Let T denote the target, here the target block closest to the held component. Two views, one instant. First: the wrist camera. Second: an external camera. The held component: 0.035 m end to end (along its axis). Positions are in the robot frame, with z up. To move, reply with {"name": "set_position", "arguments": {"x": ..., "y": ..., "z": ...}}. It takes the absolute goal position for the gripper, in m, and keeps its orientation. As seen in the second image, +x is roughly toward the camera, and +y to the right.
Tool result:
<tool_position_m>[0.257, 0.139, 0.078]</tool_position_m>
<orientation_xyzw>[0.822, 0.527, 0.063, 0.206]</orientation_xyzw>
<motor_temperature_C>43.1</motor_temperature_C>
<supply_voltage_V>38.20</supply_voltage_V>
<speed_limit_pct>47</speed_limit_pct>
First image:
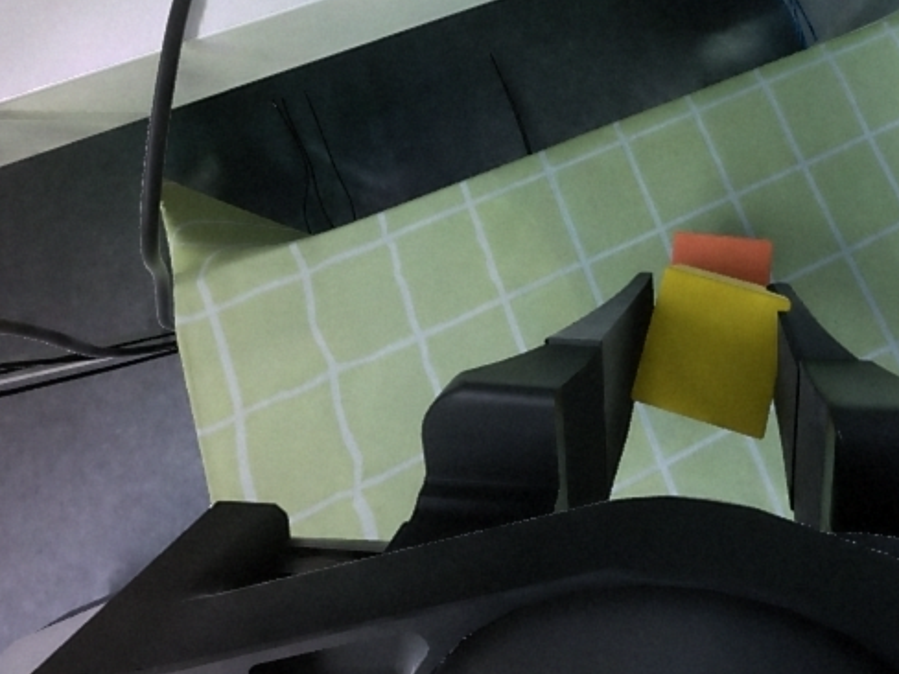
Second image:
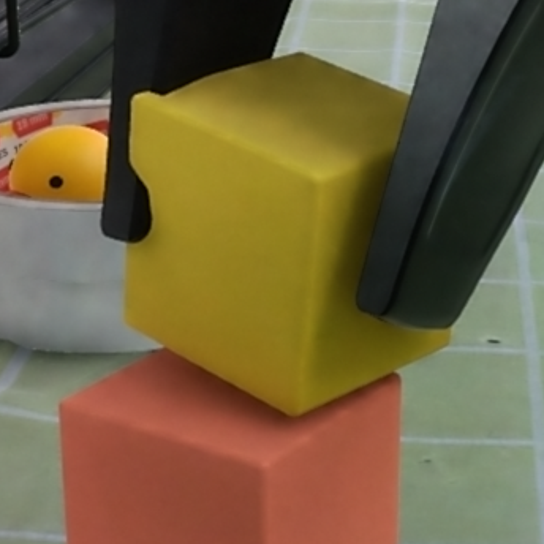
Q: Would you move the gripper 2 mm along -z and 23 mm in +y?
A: {"name": "set_position", "arguments": {"x": 0.257, "y": 0.162, "z": 0.076}}
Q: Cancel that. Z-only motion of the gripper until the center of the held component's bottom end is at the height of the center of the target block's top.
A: {"name": "set_position", "arguments": {"x": 0.257, "y": 0.139, "z": 0.075}}
